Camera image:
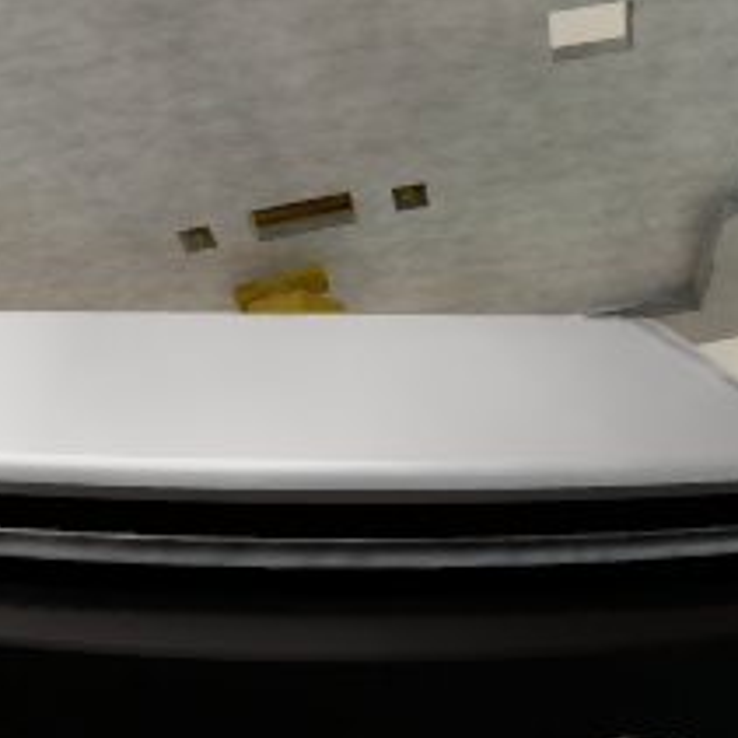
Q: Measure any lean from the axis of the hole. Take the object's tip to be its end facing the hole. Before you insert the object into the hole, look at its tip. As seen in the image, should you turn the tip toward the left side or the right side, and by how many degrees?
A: The right side, 6 degrees
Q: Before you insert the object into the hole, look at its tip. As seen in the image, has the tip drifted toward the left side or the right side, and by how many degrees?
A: The left side, 6 degrees
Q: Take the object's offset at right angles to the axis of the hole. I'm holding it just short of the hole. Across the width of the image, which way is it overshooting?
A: To the left.
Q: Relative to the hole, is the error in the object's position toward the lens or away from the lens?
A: Away from the lens
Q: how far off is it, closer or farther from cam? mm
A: farther, 10.9 mm
